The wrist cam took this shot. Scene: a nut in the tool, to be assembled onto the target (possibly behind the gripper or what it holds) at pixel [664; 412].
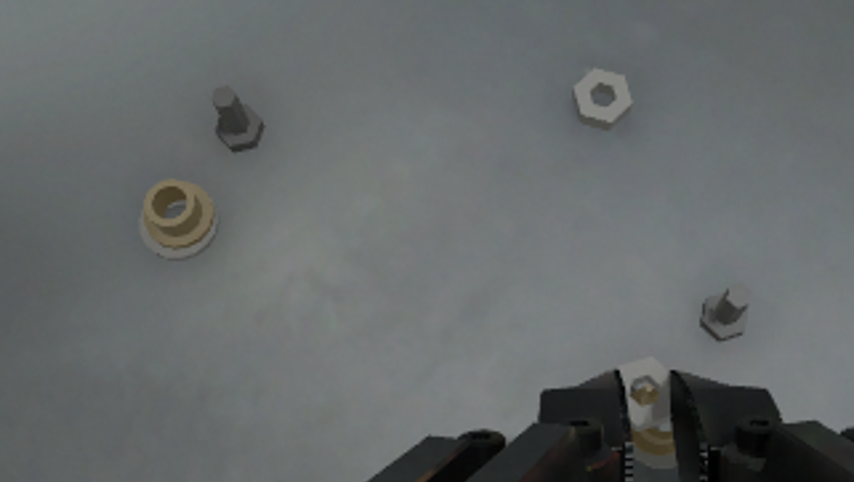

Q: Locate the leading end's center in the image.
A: (643, 397)
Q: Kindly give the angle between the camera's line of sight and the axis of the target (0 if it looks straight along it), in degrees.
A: 12°
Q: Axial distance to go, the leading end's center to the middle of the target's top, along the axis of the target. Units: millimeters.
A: Hard to tell from nearly end-on: probably 0 to 13 mm. A side view would settle it.
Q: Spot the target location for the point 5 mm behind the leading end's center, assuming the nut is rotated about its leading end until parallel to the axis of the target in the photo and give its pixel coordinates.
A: (646, 392)
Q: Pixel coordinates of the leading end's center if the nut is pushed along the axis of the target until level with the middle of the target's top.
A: (639, 404)
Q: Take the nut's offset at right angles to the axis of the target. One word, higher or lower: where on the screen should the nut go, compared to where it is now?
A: lower
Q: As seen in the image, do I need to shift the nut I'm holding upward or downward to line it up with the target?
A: downward
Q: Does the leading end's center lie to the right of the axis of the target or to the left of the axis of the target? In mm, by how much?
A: left, 4.7 mm
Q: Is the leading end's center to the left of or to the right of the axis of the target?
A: left
